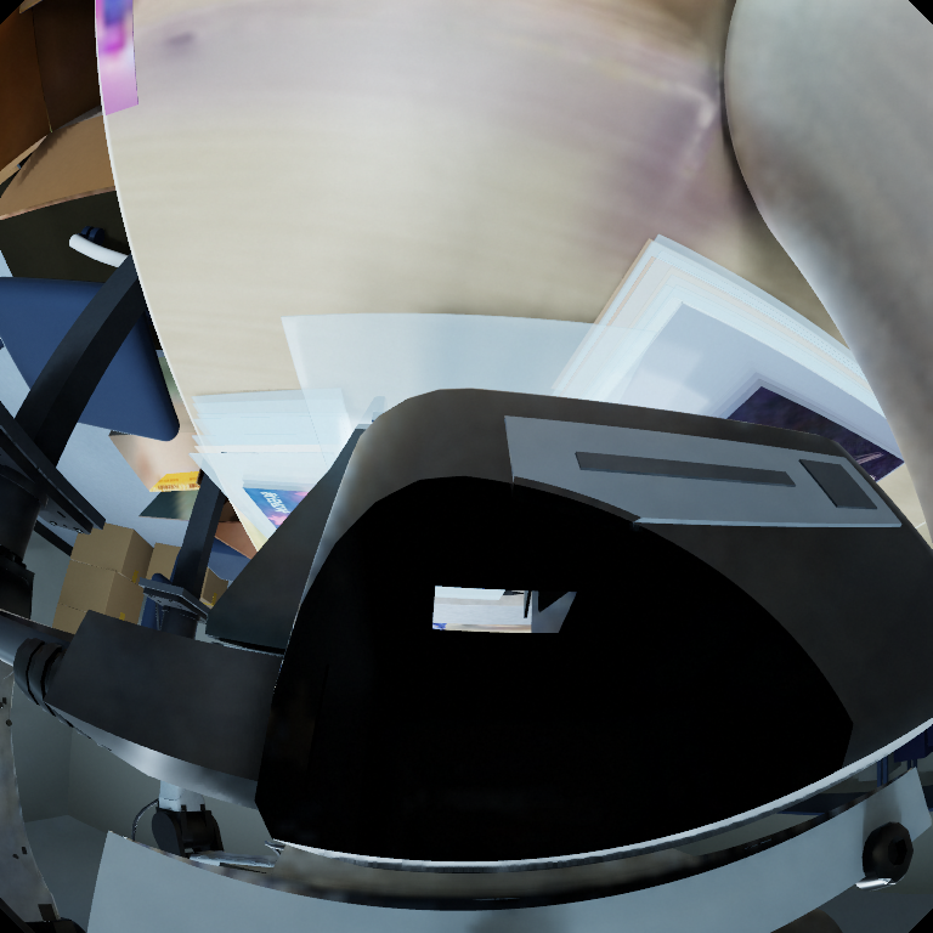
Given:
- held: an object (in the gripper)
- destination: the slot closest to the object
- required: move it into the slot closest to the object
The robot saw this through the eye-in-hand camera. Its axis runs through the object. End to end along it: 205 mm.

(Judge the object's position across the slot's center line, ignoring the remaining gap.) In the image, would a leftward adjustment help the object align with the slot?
No
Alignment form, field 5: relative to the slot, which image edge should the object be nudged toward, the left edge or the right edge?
Right edge
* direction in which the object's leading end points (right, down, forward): [-0.09, 0.53, 0.84]
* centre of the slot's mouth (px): [468, 592]
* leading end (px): [437, 596]
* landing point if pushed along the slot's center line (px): [438, 608]
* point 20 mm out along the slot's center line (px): [469, 583]
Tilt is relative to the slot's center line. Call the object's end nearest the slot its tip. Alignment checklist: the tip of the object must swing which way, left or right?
right
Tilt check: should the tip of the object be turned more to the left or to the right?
right
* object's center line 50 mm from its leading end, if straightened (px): [433, 571]
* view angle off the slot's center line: 15.5°
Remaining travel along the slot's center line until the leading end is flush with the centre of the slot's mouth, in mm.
Hard to tell from this far: about 24 to 55 mm. A closer look would help.
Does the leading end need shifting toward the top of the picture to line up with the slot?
yes
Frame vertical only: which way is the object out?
Toward the bottom
